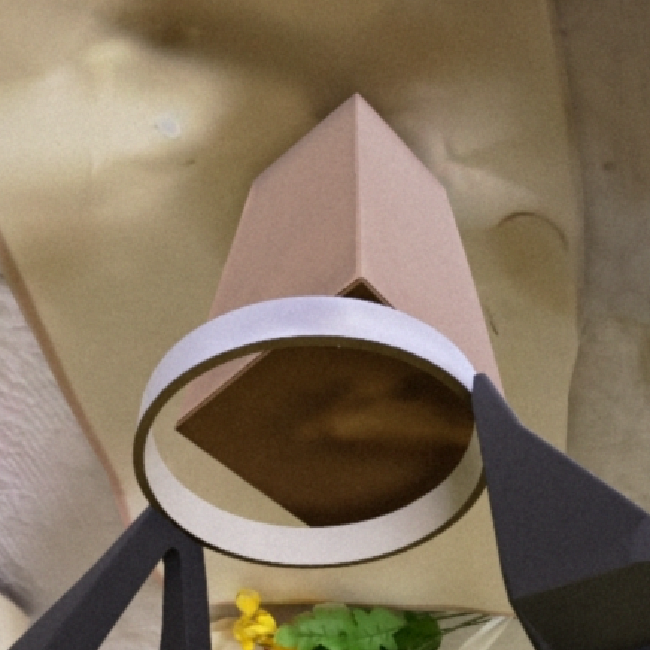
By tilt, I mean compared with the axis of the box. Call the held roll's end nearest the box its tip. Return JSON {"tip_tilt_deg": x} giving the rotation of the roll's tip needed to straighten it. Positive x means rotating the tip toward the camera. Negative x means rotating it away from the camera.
{"tip_tilt_deg": -6.4}
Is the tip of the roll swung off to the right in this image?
No.
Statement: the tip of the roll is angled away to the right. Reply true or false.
false
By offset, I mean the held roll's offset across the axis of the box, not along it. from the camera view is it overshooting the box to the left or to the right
to the left
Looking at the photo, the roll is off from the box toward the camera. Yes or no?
Yes
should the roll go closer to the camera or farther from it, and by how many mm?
farther from the camera, 7.4 mm
